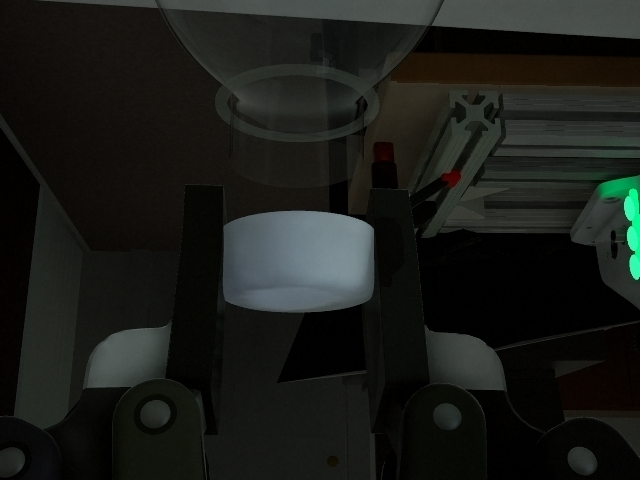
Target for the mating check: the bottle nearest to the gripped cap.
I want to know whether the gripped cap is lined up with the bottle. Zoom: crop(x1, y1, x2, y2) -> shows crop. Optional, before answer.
crop(150, 120, 410, 380)
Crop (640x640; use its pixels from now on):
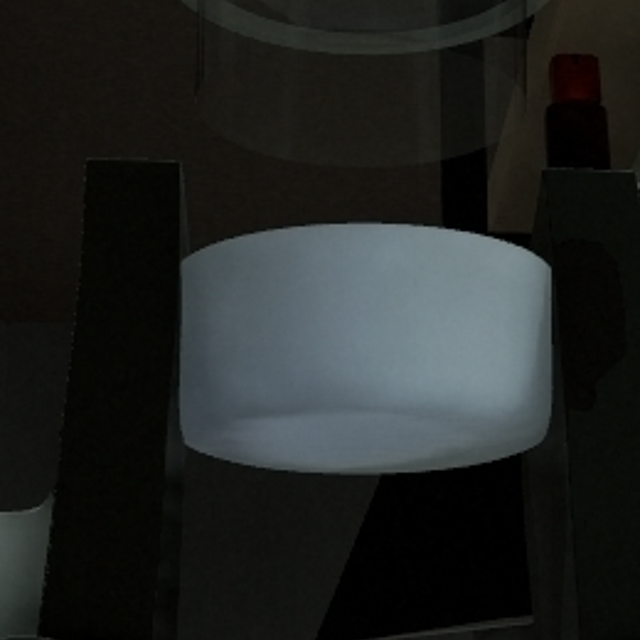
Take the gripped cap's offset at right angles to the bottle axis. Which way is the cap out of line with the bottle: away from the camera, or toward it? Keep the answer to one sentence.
It is out of line away from the camera.
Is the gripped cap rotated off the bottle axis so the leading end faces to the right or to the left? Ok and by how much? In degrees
left, 1°
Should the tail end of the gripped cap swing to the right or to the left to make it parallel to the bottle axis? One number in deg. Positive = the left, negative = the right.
1
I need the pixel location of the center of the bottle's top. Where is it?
(361, 108)
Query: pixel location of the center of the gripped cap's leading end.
(363, 282)
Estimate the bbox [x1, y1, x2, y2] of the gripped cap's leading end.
[165, 221, 559, 333]
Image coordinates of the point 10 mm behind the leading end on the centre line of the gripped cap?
(363, 418)
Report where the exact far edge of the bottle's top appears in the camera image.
(361, 167)
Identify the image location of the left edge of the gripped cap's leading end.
(166, 283)
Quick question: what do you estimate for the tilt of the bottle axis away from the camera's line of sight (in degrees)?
68°
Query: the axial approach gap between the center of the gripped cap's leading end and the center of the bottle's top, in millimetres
9 mm
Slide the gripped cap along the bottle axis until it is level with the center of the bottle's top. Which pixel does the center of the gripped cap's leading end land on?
(364, 172)
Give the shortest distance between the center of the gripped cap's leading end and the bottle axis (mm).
12 mm
